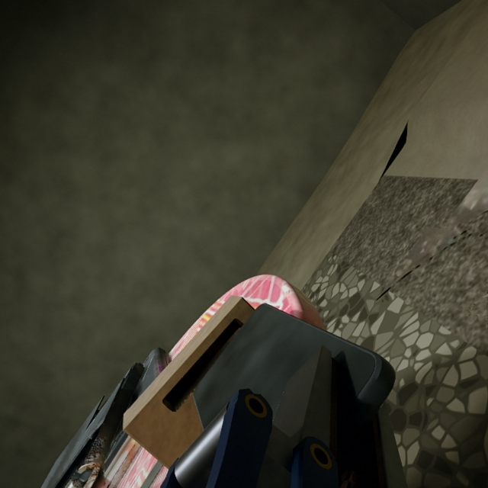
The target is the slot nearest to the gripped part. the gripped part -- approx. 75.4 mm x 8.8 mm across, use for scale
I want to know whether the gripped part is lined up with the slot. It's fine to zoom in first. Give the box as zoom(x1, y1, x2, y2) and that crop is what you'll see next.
zoom(90, 180, 330, 420)
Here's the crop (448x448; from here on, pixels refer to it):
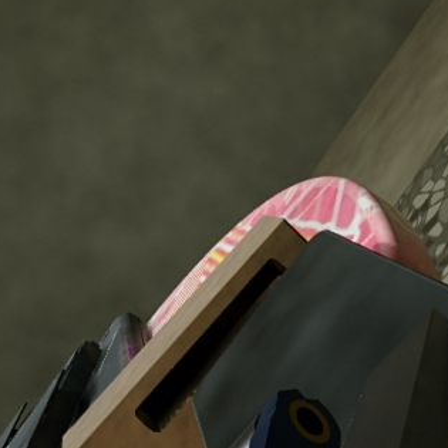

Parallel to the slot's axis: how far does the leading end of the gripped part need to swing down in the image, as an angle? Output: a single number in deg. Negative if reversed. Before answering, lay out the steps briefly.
Leading end at (264, 315)
50 mm back along its center line: (294, 353)
If it were straight, that would be at (301, 341)
The difference has a component of 11.0 px down in the image
At about 3.47 px/mm, that's 11.0 / 3.47 = 3.2 mm
Its back end leans asin(3.2 / 50) = 4° that way, so its leading end points up in the image
Answer: 4

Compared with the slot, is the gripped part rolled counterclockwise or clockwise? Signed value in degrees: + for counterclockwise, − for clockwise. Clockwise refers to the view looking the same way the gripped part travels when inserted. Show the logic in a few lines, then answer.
Across its leading end, its midline runs from (204, 394) to (321, 240)
Matched to the slot, that would run from (198, 388) to (327, 245)
So it's rolled about 5° counterclockwise
Answer: 5

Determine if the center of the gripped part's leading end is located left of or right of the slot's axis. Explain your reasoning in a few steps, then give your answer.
Leading end at (264, 315), slot at (216, 343)
Gap along the axis ≈ 34.9 mm
Pushed straight in, it lands at (244, 302)
Its miss has a component of 28.1 px right
Scale that way ≈ 2.52 px/mm
Offset = 28.1 / 2.52 = 11.2 mm
Answer: right

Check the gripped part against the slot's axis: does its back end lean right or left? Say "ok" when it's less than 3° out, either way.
ok

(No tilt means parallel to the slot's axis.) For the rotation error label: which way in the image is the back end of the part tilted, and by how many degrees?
Left, 2°

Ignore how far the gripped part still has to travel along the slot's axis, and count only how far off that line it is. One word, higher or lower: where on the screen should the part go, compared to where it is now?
lower

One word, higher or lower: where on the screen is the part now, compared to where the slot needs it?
higher

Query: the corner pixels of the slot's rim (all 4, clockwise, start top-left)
(272, 254), (296, 277), (157, 436), (131, 413)

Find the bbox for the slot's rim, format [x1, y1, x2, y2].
[131, 254, 296, 436]

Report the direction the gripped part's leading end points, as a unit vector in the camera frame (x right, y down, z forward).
[-0.21, 0.02, 0.98]

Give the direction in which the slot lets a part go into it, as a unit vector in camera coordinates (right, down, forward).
[-0.25, 0.08, 0.97]
